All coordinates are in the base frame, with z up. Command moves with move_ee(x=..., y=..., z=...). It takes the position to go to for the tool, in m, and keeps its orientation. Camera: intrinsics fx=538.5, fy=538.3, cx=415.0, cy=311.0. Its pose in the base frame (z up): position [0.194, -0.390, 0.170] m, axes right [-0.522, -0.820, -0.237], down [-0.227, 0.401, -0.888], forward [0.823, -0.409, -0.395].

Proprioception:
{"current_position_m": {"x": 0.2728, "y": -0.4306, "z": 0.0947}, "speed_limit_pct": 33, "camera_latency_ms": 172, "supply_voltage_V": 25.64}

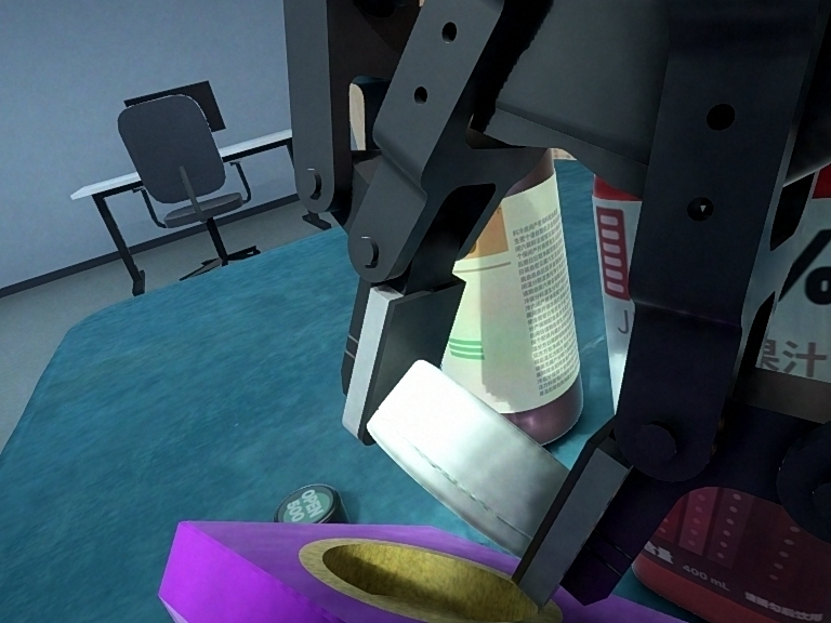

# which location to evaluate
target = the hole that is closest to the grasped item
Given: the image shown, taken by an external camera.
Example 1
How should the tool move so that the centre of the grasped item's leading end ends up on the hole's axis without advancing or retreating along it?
move_ee(x=0.2728, y=-0.4306, z=0.0947)
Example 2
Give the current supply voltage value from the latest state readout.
25.64 V
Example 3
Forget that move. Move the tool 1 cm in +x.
move_ee(x=0.2828, y=-0.4306, z=0.0947)
